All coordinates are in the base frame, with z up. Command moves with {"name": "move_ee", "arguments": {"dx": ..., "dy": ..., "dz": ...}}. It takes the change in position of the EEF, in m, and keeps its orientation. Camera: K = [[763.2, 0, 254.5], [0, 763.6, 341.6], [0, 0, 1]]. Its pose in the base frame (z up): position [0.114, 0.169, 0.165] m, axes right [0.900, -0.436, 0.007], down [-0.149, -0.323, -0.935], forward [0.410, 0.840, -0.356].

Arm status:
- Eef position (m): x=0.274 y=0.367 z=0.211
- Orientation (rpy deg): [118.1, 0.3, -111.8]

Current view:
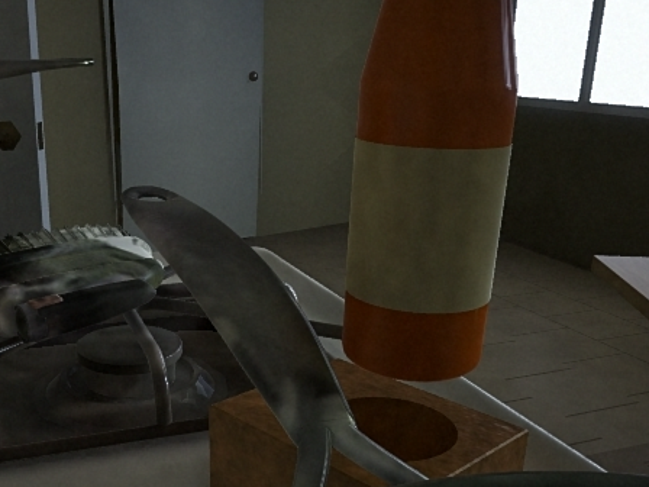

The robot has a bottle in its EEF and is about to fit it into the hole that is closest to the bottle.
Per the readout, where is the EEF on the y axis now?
0.367
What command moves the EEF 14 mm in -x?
{"name": "move_ee", "arguments": {"dx": -0.014, "dy": 0.000, "dz": 0.000}}
